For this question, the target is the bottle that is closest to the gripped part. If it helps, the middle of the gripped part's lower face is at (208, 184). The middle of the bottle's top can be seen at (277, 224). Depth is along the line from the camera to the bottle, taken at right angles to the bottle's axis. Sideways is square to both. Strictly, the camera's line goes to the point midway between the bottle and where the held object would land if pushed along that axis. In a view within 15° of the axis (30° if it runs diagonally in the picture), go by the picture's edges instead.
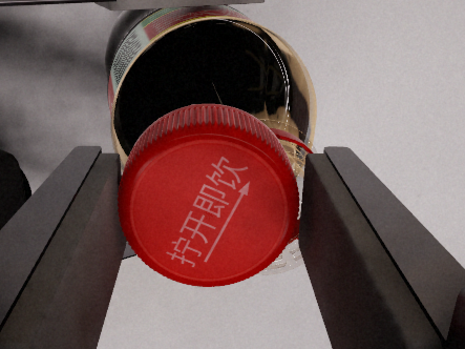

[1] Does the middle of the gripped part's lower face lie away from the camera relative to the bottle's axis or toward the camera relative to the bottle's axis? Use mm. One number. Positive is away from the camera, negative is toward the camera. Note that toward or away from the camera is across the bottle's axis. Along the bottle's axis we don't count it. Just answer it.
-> -17.2
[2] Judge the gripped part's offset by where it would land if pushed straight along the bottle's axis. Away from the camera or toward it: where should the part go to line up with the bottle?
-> Away from it
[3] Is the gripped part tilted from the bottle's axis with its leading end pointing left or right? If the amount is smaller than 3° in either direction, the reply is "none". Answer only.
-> Right
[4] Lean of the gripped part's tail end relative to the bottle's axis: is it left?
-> Yes
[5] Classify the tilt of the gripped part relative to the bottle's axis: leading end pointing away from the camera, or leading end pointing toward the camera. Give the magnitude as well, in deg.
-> Away, 8°
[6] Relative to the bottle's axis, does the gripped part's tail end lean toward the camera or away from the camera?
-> Toward
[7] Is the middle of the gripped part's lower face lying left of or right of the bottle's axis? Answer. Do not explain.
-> Left
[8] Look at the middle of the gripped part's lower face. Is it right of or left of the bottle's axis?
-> Left
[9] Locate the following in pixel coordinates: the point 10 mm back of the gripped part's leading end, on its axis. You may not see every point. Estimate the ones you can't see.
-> (208, 208)
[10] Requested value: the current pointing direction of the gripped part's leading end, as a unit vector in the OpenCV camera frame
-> [-0.03, -0.43, 0.90]
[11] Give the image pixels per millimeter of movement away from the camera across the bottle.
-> 4.0
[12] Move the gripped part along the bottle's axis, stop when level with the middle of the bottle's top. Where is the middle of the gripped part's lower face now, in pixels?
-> (205, 177)
